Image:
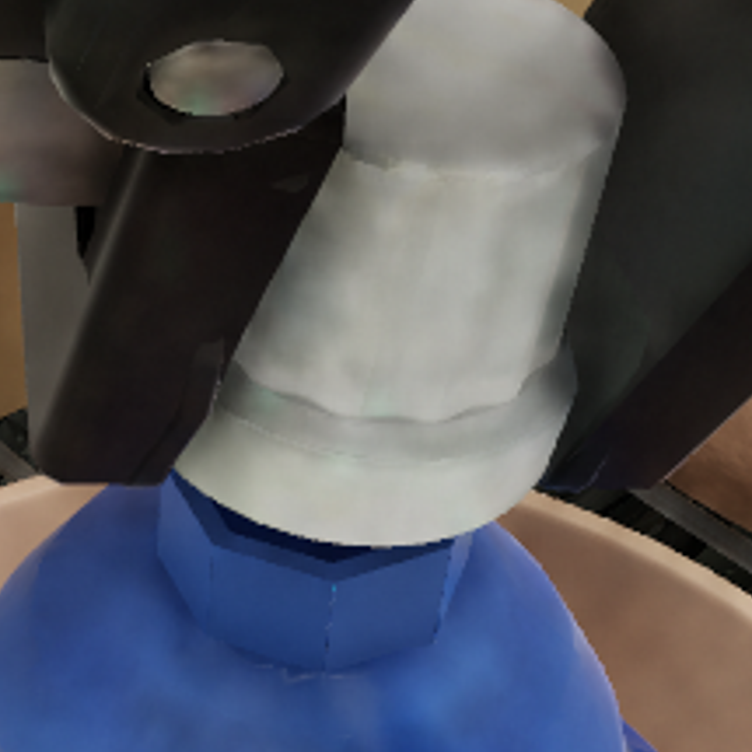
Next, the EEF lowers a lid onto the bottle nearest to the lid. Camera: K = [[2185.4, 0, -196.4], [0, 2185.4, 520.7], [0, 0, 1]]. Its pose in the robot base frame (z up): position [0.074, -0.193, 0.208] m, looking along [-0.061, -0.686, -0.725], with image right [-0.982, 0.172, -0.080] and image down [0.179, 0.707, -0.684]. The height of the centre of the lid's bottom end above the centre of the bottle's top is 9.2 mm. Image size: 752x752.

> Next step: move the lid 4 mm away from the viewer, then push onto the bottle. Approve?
No. Swing the lid's upper end 5° to the left and 3° toward the viewer, pivoting on its lower end. Then make that move, and slide it straight on.

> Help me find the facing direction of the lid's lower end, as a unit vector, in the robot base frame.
[0.10, 0.01, -1.00]

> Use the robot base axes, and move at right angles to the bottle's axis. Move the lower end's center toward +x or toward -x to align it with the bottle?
-x

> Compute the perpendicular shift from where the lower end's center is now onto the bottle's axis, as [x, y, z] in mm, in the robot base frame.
[-1.1, -3.7, 0.0]

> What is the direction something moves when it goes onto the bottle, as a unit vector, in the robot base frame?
[0.00, 0.00, -1.00]

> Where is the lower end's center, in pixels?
(339, 398)

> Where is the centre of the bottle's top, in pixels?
(322, 462)

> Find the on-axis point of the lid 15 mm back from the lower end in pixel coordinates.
(393, 186)

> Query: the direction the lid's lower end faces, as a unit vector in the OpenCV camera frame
[-0.02, 0.71, 0.71]

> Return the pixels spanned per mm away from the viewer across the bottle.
11.4

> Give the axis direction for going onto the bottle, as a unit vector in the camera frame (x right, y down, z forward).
[0.08, 0.68, 0.72]

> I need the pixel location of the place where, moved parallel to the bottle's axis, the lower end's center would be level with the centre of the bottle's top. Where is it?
(325, 507)
